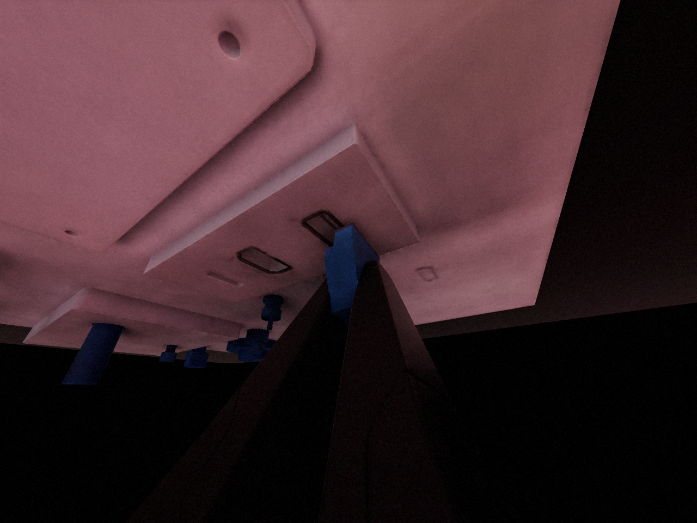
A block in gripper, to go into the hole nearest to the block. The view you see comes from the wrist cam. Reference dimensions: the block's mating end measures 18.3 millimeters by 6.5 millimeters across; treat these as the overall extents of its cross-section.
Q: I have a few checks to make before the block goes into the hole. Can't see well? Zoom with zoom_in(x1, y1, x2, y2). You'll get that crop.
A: zoom_in(270, 160, 450, 340)
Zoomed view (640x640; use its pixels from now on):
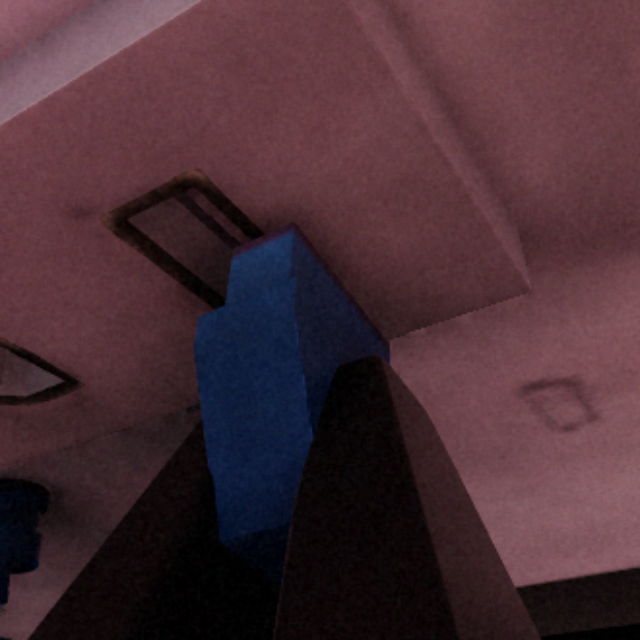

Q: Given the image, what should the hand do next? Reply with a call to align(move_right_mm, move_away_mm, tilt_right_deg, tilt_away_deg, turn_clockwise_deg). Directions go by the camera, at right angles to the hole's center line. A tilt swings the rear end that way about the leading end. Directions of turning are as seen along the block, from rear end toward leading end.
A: align(-9.2, 3.4, 5, 10, 0)

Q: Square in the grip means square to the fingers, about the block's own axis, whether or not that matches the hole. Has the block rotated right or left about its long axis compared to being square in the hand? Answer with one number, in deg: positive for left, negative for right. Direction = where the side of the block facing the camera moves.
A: 1

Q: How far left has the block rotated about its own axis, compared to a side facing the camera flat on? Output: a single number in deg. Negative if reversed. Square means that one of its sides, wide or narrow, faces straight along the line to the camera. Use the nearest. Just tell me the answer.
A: 32

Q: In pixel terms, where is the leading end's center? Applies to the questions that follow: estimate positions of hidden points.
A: [315, 299]

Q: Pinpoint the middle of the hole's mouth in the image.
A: [221, 260]

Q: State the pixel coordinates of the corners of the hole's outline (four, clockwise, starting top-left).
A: [120, 221], [194, 185], [309, 293], [243, 319]

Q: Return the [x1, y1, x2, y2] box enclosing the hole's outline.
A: [120, 185, 309, 319]

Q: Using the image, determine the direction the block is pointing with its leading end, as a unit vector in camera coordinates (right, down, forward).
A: [0.06, -0.76, 0.64]

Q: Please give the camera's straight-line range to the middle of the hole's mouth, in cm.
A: 8.3 cm

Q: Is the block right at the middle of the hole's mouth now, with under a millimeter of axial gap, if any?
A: no

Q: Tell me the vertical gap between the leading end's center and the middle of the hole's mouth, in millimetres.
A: 8

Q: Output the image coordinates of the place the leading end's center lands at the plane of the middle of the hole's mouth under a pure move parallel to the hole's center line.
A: [311, 236]
